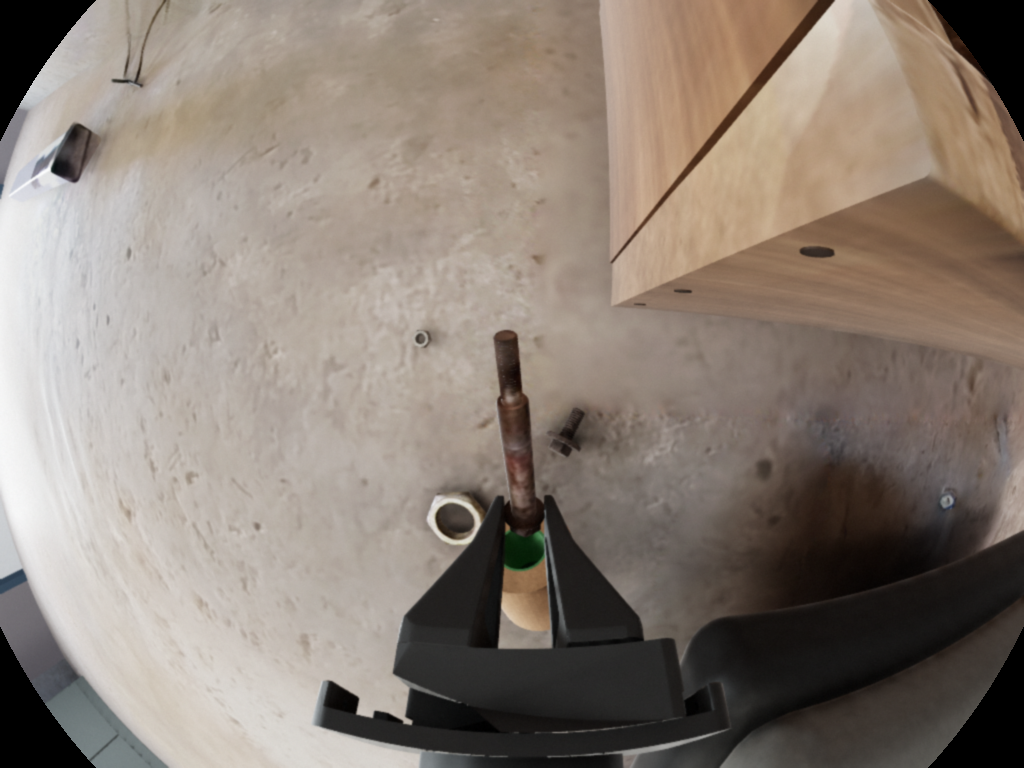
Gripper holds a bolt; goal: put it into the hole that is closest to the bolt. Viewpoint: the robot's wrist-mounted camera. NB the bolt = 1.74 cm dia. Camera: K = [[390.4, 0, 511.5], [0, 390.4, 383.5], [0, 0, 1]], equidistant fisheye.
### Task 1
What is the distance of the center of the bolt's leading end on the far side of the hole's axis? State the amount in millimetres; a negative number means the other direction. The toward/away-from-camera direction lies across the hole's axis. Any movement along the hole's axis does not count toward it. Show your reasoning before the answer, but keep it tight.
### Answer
Leading end at (525, 524), hole at (521, 547)
Gap along the axis ≈ 20.6 mm
Pushed straight in, it lands at (533, 546)
Its miss has a component of 3.1 px nearer to the camera
Scale that way ≈ 1.78 px/mm
Offset = 3.1 / 1.78 = 1.7 mm
=> -1.7
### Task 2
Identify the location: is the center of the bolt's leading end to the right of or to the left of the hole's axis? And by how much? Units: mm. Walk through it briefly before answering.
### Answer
Leading end at (525, 524), hole at (521, 547)
Gap along the axis ≈ 20.6 mm
Pushed straight in, it lands at (533, 546)
Its miss has a component of 11.9 px to the right
Scale that way ≈ 2.13 px/mm
Offset = 11.9 / 2.13 = 5.6 mm
=> 5.6 mm right
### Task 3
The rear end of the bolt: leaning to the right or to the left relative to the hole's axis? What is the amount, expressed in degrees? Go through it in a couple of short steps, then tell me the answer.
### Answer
Leading end at (525, 524)
50 mm back along its center line: (516, 443)
If it were straight, that would be at (497, 445)
The difference has a component of 18.7 px to the right
At about 2.96 px/mm, that's 18.7 / 2.96 = 6.3 mm
Its rear end leans asin(6.3 / 50) = 7° that way, so its leading end points to the left
=> 7° right
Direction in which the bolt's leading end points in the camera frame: [0.08, 0.80, 0.59]
